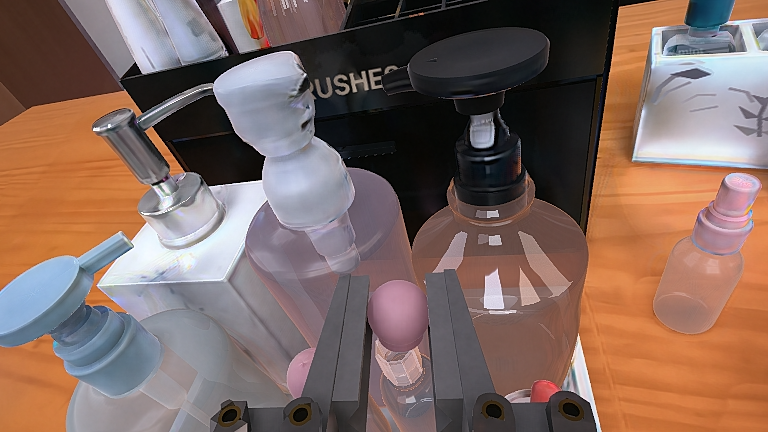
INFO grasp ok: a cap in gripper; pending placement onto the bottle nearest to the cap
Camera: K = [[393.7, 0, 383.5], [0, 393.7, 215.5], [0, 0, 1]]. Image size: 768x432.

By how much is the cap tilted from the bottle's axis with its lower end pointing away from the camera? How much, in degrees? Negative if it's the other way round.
-3

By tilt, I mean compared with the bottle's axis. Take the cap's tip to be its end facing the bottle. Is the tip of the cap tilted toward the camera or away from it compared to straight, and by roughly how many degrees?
Toward the camera, 3°

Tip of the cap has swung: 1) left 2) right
1

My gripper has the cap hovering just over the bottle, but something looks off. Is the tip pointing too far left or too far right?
Too far left.

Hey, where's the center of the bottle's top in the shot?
(394, 344)

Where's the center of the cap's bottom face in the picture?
(400, 332)

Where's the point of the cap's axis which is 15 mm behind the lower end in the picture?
(398, 308)

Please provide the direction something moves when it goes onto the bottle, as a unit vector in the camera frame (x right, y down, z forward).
[0.24, 0.72, 0.65]

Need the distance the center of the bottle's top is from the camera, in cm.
18.0 cm

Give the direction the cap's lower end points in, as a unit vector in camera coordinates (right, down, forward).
[0.07, 0.81, 0.58]

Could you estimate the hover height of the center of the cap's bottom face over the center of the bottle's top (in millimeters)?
8.6

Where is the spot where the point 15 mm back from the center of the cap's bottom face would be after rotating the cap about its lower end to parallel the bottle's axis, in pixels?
(392, 312)
